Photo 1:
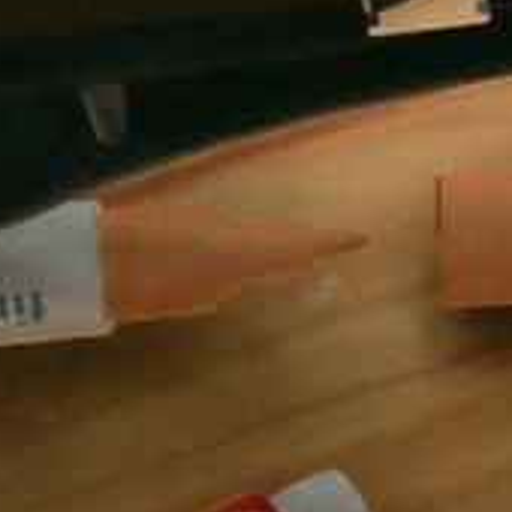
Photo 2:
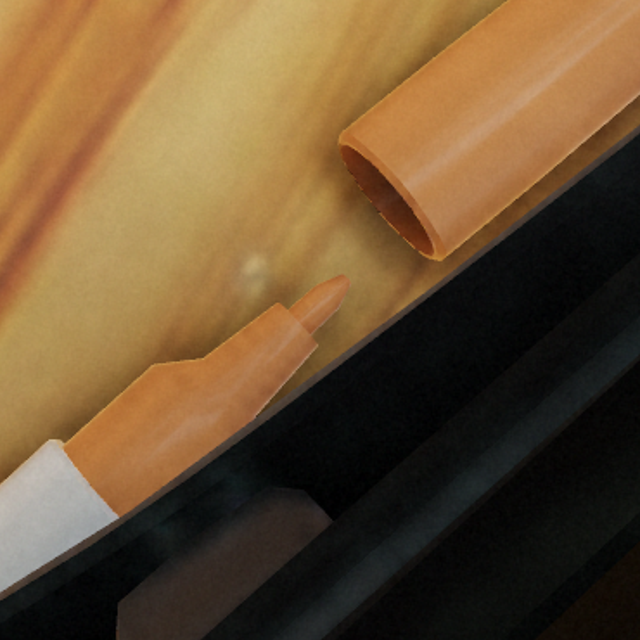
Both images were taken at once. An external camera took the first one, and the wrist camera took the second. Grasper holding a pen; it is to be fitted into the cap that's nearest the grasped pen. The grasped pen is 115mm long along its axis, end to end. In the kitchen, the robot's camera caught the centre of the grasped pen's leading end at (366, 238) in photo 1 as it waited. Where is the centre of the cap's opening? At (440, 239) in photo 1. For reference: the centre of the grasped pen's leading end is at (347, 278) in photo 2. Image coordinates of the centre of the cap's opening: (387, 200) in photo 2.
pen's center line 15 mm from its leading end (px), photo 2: (199, 414)
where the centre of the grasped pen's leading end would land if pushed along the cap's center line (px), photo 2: (413, 224)
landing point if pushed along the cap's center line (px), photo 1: (438, 236)
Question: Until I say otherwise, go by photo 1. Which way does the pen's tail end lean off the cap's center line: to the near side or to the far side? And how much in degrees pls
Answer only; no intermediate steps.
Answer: 1.6 degrees to the near side
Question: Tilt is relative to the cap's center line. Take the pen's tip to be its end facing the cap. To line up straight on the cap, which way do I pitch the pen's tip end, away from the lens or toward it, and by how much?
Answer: Toward the lens, 1.6°
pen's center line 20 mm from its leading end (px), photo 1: (148, 261)
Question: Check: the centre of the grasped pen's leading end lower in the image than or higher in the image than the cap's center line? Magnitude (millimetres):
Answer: 0 mm
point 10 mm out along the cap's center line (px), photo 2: (286, 282)
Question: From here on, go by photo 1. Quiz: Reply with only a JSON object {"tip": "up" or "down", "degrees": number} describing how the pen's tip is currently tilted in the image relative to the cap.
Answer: {"tip": "up", "degrees": 4.0}
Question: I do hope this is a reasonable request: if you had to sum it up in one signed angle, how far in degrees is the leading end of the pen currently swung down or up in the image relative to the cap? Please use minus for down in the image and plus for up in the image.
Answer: +4.0°
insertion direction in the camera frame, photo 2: [0.78, -0.62, 0.11]
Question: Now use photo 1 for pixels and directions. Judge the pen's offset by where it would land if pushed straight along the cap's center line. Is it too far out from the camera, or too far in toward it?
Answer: Too far in toward the camera, 3 mm.
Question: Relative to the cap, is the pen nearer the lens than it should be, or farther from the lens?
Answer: Nearer
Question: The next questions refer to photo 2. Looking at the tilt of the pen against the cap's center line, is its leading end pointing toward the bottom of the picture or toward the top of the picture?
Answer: up
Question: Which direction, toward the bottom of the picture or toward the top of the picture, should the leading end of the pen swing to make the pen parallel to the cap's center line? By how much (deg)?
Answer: 3.3 degrees down
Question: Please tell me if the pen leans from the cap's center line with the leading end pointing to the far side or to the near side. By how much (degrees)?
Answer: 2.7 degrees to the near side
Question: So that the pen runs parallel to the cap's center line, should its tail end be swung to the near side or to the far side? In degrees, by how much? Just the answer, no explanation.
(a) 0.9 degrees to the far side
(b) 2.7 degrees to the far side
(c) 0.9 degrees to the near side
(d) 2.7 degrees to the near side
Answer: d
